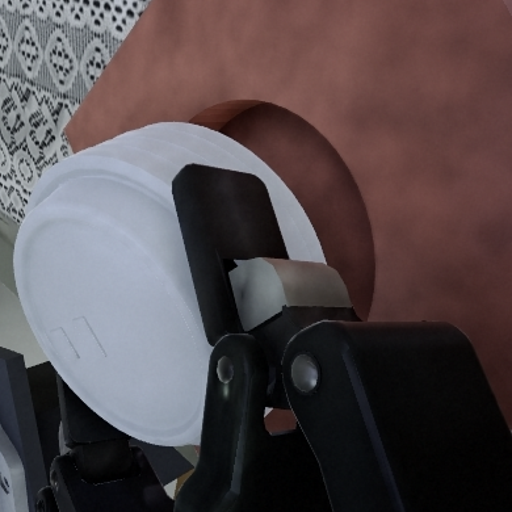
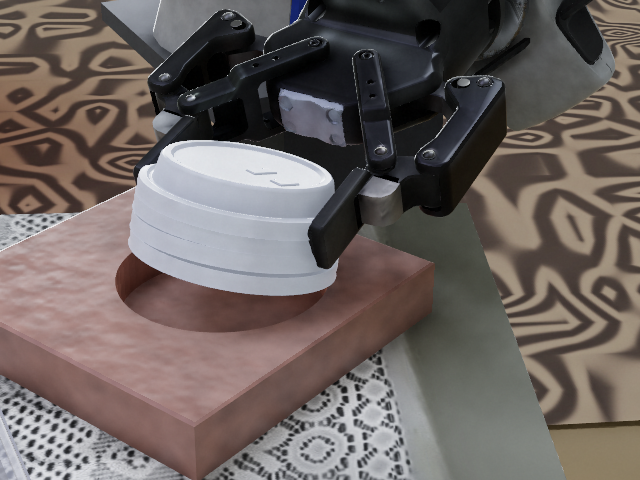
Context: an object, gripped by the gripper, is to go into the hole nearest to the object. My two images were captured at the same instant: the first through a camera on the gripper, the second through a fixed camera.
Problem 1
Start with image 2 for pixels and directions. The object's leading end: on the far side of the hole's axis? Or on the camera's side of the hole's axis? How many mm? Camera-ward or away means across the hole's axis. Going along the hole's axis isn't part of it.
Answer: Camera's side, 5 mm
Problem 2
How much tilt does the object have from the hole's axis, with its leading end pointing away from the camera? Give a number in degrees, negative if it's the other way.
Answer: -12
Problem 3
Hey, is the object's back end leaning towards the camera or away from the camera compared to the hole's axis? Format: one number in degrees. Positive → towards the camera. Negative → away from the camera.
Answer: -12
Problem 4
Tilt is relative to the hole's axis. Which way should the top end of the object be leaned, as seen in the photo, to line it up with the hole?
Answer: Left
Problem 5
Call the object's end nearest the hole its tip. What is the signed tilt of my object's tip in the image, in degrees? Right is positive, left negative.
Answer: -11°
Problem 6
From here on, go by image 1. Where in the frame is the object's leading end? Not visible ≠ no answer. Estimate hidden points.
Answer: x=199, y=266
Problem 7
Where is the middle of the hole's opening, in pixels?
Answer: x=240, y=254
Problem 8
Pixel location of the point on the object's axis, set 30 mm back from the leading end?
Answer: x=129, y=318
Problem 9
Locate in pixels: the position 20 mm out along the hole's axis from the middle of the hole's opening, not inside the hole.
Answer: x=189, y=268
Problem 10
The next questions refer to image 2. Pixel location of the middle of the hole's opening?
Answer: x=223, y=275
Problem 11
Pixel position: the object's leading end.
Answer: x=232, y=258
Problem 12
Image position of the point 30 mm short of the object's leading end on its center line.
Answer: x=245, y=185
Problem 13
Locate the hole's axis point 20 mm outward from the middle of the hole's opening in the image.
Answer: x=221, y=230
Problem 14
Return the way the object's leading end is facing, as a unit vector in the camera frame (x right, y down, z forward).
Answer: [-0.18, 0.95, 0.27]
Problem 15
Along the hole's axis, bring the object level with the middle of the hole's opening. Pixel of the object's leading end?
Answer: x=233, y=281
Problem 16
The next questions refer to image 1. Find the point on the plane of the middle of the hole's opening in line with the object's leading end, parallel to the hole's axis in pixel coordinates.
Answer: x=224, y=259
